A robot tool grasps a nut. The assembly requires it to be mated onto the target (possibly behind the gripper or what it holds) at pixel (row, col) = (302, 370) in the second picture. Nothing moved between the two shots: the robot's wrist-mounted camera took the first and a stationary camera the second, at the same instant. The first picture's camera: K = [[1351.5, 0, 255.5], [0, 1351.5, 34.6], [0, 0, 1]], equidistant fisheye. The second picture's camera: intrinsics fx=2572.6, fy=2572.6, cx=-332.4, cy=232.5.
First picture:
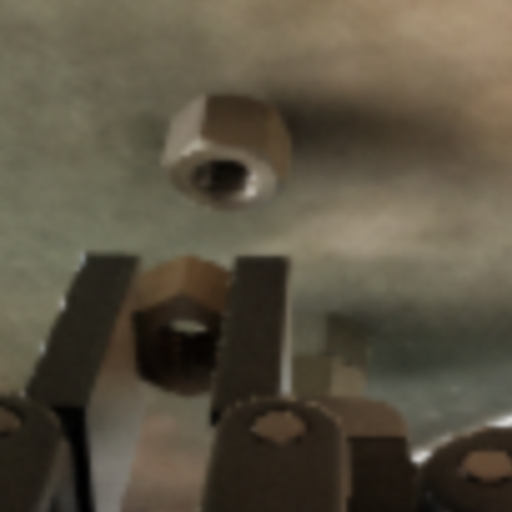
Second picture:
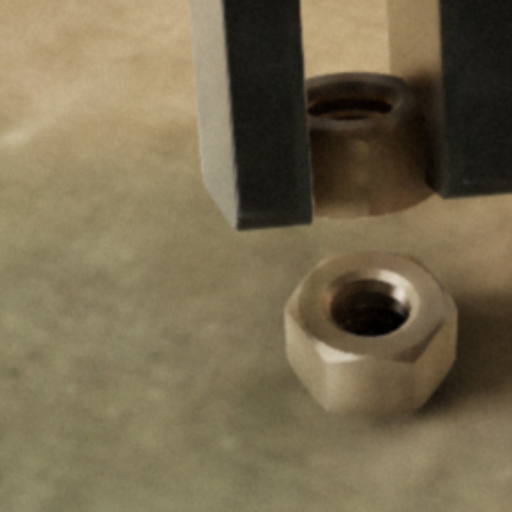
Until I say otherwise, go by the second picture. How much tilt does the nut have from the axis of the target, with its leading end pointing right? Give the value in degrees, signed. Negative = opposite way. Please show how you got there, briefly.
Leading end at [351, 188]
10 mm back along its center line: [349, 87]
If it were straight, that would be at [350, 109]
The difference has a component of 1.4 px left
At about 11.49 px/mm, that's 1.4 / 11.49 = 0.1 mm
Its tail end leans asin(0.1 / 10) = 1° that way, so its leading end points right
Final answer: 1

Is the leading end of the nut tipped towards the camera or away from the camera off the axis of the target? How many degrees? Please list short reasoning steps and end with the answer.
Leading end at [351, 188]
10 mm back along its center line: [349, 87]
If it were straight, that would be at [350, 109]
The difference has a component of 27.0 px away from the camera
At about 7.62 px/mm, that's 27.0 / 7.62 = 3.5 mm
Its tail end leans asin(3.5 / 10) = 20° that way, so its leading end points towards the camera
Final answer: 20° towards

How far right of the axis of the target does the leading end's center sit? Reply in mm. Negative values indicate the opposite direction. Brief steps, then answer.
Leading end at [351, 188], target at [370, 302]
Gap along the axis ≈ 17.9 mm
Pushed straight on, it lands at [353, 318]
Its miss has a component of 16.8 px left
Scale that way ≈ 10.65 px/mm
Offset = 16.8 / 10.65 = 1.6 mm
Final answer: -1.6

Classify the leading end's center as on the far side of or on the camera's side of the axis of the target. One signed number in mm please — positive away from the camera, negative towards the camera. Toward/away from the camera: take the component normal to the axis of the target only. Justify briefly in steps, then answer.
The second picture: leading end at [351, 188], target at [370, 302]
The first picture: leading end at [191, 304], target at [224, 180]
Let g be the gap along the axis, d the offset away from the second picture's camera, and s the offset to the right in the second picture
s ≈ -1.6 mm
In the second picture it looks 10.5 mm out along the axis: 0.67 g + 0.74 d = 10.5
In the first picture it looks 15.6 mm out along the axis: 0.81 g - 0.59 d + 0.02 s = 15.6
Solving: g = 17.9 mm, d = -2.0 mm
Final answer: -2.0
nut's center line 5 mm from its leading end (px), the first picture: [187, 330]
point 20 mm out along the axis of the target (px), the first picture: [203, 313]
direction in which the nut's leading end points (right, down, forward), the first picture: [0.06, -0.45, 0.89]
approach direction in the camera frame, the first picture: [0.11, -0.73, 0.67]
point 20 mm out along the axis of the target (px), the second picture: [369, 156]
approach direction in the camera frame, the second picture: [0.19, 0.69, 0.69]
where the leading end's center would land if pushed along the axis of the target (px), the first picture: [210, 187]
